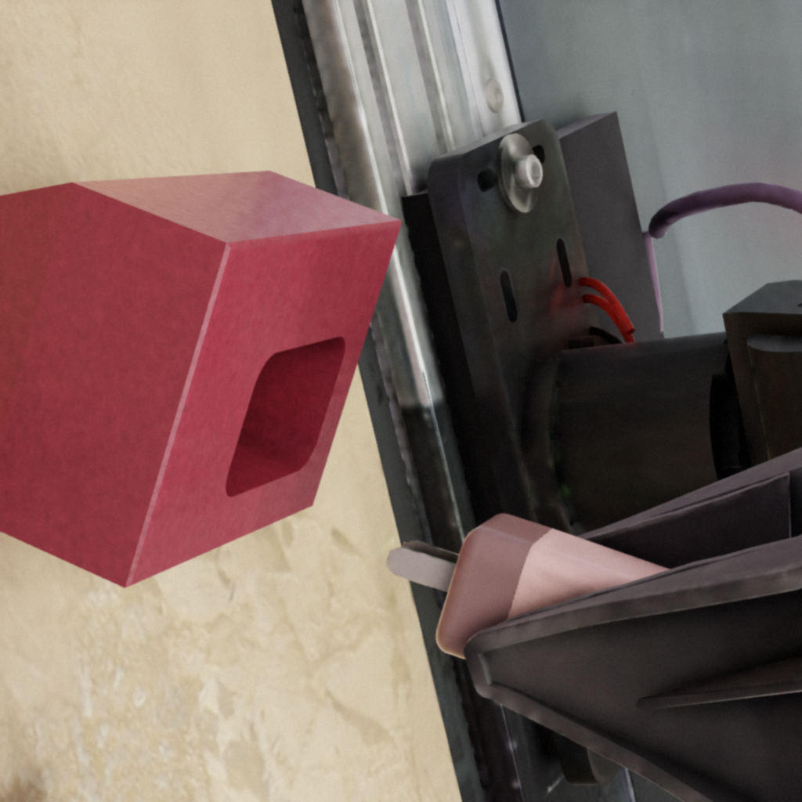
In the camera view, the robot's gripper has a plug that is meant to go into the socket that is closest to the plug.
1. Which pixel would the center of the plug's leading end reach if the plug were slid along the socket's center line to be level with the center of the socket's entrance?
x=290, y=509
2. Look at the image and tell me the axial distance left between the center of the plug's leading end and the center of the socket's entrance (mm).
25.8
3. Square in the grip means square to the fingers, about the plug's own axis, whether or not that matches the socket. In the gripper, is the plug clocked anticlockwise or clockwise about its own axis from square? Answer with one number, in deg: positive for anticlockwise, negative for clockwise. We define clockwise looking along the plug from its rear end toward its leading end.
-11.7
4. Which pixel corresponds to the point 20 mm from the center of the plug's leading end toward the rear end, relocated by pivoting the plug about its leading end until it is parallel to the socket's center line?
x=477, y=589
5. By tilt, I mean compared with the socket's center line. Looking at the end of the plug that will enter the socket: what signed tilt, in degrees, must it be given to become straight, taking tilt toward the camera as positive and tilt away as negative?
-6.2°
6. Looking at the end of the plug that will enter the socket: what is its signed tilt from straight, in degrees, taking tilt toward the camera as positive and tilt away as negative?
6.2°
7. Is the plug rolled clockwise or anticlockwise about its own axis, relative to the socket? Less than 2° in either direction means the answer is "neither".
Clockwise
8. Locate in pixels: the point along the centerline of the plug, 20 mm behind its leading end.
x=481, y=582
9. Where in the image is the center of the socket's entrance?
x=287, y=414
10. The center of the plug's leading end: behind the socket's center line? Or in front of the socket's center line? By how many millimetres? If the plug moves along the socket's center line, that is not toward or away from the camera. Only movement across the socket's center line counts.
25.9 mm behind
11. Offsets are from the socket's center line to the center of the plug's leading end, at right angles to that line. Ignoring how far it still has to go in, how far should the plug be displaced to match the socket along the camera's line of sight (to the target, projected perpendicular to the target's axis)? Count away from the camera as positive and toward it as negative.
-25.9 mm
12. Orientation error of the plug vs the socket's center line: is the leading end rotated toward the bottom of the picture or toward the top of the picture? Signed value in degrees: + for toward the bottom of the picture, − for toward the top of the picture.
4.9
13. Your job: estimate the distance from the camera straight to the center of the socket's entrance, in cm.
43.9 cm
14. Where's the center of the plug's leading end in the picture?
x=394, y=553
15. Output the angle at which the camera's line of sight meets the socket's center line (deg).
70.5
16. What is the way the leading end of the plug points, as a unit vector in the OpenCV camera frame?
[-0.94, -0.30, 0.18]
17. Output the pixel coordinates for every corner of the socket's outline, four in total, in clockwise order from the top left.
x=263, y=356, x=351, y=333, x=309, y=466, x=219, y=502
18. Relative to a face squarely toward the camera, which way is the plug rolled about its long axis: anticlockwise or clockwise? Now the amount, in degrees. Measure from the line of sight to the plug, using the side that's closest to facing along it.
10.2° anticlockwise
